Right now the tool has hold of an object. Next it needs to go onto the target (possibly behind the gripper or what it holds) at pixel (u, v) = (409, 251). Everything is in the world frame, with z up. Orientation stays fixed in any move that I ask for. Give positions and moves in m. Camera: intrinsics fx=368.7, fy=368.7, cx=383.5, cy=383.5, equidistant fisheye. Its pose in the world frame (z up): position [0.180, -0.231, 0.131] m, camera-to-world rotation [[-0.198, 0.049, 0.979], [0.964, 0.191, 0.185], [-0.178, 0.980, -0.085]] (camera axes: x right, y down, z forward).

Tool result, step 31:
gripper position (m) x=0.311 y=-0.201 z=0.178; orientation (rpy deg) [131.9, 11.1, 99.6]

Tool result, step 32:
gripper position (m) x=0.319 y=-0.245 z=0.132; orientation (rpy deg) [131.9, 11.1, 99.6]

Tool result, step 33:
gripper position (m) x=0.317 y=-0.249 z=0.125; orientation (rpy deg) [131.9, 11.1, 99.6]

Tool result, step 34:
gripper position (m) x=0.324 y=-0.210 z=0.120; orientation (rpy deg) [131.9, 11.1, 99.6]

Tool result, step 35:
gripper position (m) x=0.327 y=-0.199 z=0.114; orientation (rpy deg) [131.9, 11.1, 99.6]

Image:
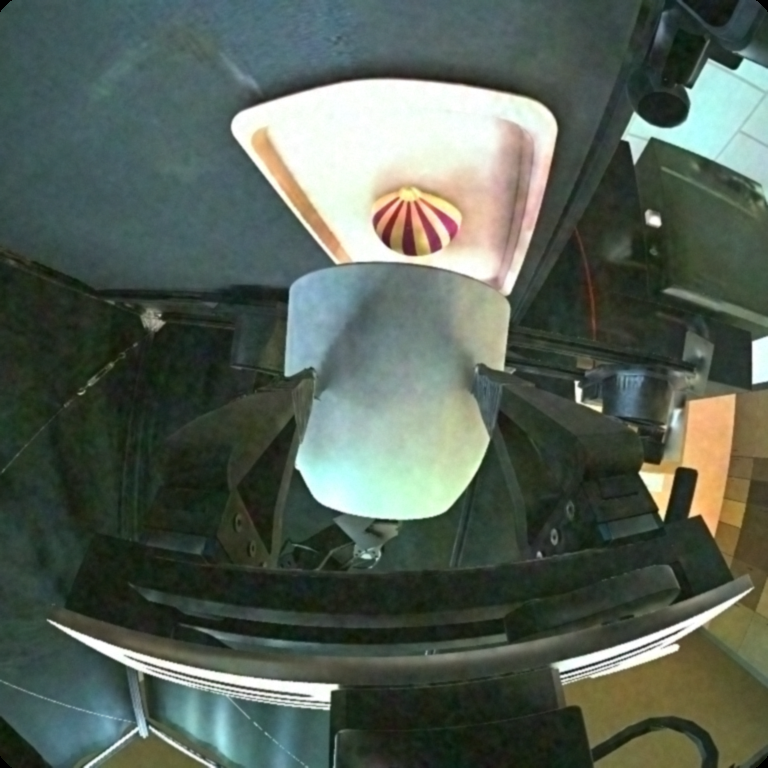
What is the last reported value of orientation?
[131.9, 11.1, 99.6]
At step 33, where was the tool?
x=0.317 y=-0.249 z=0.125
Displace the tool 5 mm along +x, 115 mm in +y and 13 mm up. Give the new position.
x=0.332 y=-0.084 z=0.127
